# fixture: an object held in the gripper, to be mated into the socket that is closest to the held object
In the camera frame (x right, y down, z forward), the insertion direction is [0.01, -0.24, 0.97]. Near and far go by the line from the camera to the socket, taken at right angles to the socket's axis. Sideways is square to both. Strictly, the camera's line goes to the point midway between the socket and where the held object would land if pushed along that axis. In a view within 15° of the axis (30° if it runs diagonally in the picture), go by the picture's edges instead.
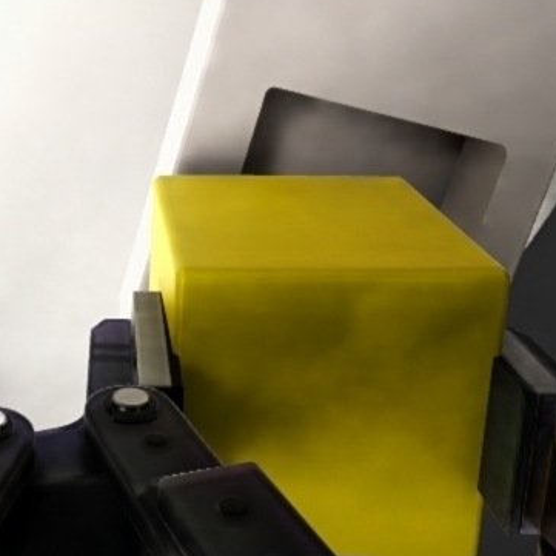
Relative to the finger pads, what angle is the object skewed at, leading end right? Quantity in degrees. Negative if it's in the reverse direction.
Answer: 0

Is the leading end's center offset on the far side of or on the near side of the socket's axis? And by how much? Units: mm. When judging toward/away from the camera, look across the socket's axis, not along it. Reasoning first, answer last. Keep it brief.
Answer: Leading end at [271, 293], socket at [349, 233]
Gap along the axis ≈ 5.2 mm
Pushed straight in, it lands at [267, 283]
Its miss has a component of 5.8 px to the far side
Scale that way ≈ 4.53 px/mm
Offset = 5.8 / 4.53 = 1.3 mm
So: 1.3 mm to the far side

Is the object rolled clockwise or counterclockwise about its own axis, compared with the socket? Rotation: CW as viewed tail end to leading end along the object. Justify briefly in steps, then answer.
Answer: Across its leading end, its midline runs from [148, 292] to [394, 294]
Matched to the socket, that would run from [153, 264] to [388, 321]
So it's rolled about 14° counterclockwise
So: counterclockwise

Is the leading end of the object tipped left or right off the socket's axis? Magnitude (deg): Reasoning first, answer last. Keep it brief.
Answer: Leading end at [271, 293]
30 mm back along its center line: [302, 363]
If it were straight, that would be at [301, 364]
The difference has a component of 1.8 px right
At about 5.87 px/mm, that's 1.8 / 5.87 = 0.3 mm
Its tail end leans asin(0.3 / 30) = 1° that way, so its leading end points left
So: 1 degree left
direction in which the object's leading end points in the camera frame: [0.01, -0.24, 0.97]
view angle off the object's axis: 25 degrees
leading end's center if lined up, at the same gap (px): [356, 242]
